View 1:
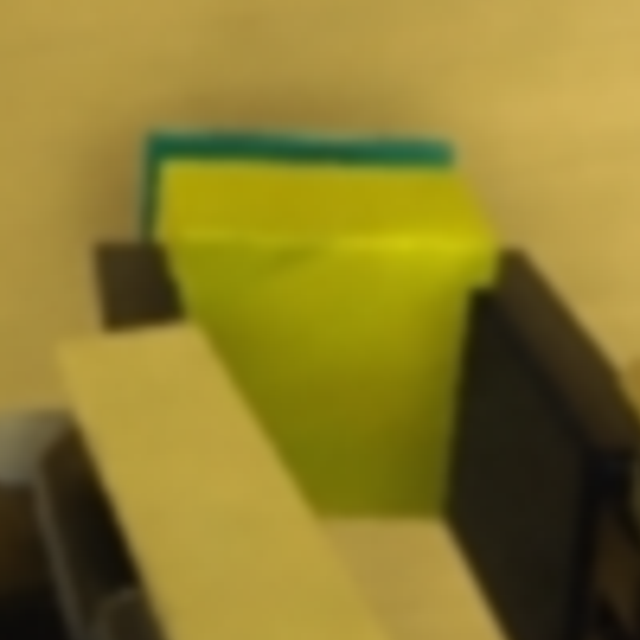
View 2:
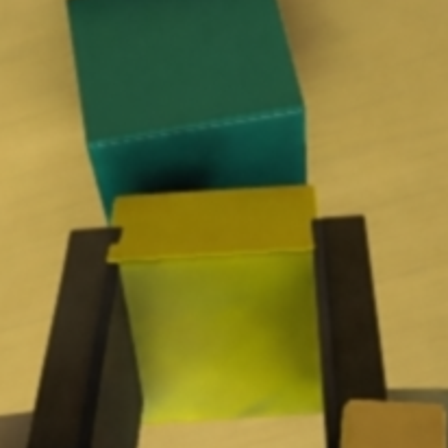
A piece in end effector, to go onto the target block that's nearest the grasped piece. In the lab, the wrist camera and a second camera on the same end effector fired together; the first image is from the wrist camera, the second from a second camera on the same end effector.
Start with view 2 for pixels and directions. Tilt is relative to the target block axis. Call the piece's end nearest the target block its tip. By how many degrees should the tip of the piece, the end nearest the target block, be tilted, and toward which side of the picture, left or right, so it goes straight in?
7° to the left
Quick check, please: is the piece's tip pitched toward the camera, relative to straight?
No
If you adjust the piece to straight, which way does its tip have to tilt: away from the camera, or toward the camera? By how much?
Toward the camera, 23 degrees
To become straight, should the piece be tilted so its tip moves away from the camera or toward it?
It should be tilted so its tip moves toward the camera.
